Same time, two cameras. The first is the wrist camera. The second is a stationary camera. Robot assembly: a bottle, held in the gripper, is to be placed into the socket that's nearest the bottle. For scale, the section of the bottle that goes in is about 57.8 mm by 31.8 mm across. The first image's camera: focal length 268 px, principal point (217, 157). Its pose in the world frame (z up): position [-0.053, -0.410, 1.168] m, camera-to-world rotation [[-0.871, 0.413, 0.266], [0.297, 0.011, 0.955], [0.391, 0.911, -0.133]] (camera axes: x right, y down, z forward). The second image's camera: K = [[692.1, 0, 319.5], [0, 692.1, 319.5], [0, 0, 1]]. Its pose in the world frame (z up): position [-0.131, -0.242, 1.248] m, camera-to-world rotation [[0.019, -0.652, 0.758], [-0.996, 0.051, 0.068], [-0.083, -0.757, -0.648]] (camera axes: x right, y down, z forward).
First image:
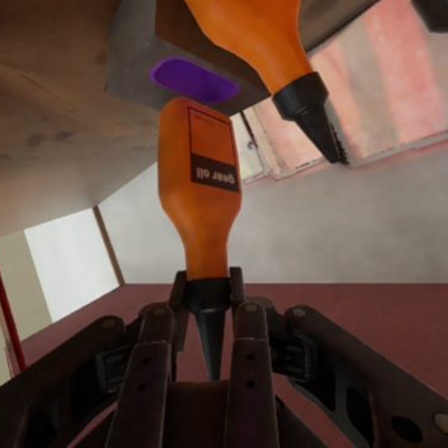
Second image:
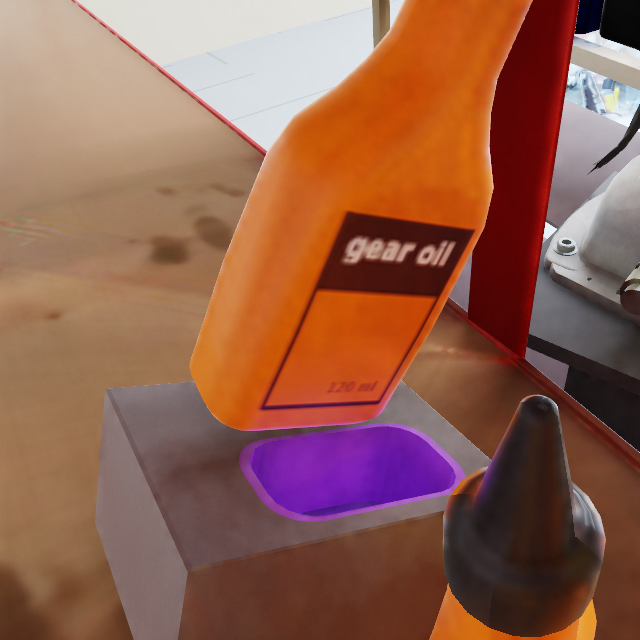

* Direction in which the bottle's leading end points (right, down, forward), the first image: [-0.09, -0.86, 0.50]
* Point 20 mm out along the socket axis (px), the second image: (371, 404)

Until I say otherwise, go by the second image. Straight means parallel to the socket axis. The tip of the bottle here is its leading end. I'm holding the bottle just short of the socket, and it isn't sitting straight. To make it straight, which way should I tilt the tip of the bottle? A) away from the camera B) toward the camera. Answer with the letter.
B

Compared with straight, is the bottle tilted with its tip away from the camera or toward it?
It's tilted with its tip away from the camera.
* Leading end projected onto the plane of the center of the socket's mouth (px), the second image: (278, 433)
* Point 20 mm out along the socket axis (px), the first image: (196, 109)
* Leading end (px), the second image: (286, 394)
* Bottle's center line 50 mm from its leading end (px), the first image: (200, 174)
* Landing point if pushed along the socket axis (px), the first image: (197, 100)
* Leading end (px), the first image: (197, 116)
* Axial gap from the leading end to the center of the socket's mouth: 13 mm

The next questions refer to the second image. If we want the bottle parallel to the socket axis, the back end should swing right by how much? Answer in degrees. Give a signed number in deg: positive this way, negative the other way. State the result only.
-12

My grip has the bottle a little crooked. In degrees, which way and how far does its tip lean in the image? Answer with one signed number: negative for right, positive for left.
12°
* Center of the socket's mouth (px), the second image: (355, 466)
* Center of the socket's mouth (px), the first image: (196, 83)
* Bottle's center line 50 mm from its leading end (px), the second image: (355, 245)

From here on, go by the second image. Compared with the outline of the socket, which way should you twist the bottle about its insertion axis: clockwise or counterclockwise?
Twist it clockwise.

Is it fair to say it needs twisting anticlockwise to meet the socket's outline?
No

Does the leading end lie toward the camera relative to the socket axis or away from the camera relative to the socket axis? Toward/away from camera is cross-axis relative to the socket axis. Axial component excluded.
Away

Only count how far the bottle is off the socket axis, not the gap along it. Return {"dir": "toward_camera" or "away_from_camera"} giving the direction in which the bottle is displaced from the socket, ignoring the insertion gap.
{"dir": "away_from_camera"}

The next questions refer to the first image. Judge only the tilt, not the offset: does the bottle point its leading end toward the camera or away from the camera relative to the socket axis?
Away

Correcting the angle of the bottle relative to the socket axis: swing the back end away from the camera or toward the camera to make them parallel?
Away
